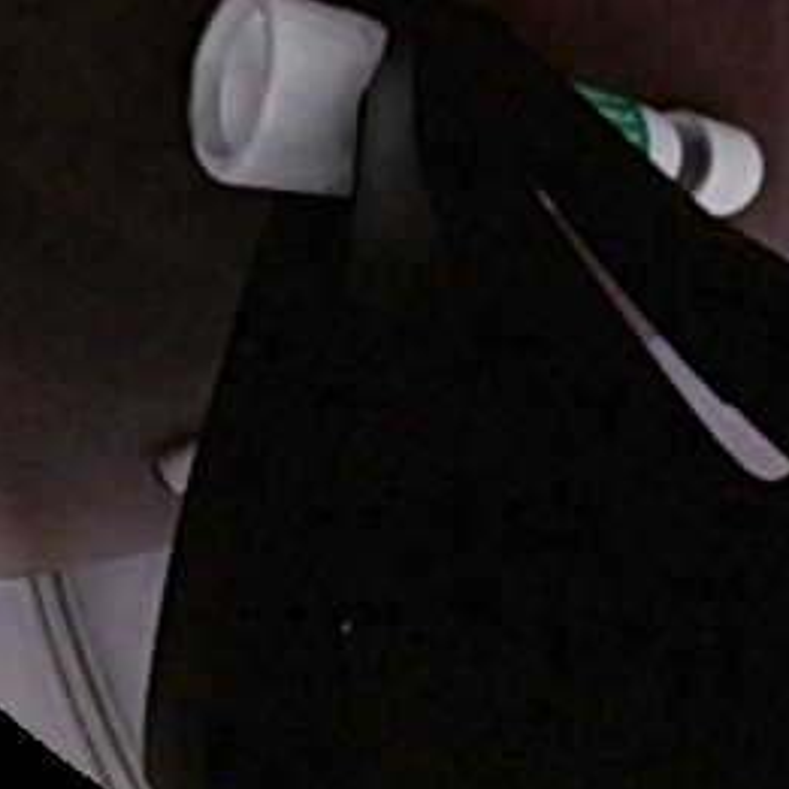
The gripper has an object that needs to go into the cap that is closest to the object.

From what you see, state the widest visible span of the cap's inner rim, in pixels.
89 px

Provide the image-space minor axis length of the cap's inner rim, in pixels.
75 px

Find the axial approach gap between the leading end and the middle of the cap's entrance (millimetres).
11.2 mm

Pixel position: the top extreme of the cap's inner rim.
(676,115)

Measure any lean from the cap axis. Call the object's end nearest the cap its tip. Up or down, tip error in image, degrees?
Up 3°

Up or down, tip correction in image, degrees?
Down 3°

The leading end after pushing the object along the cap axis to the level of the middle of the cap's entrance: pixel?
(678,161)

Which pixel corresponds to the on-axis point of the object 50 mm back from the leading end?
(423,120)

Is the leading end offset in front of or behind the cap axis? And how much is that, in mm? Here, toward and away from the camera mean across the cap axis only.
in front, 2.5 mm

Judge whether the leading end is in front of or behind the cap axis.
in front

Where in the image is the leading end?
(644,154)

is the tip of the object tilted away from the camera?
yes

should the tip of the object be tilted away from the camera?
no

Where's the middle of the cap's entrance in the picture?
(667,159)
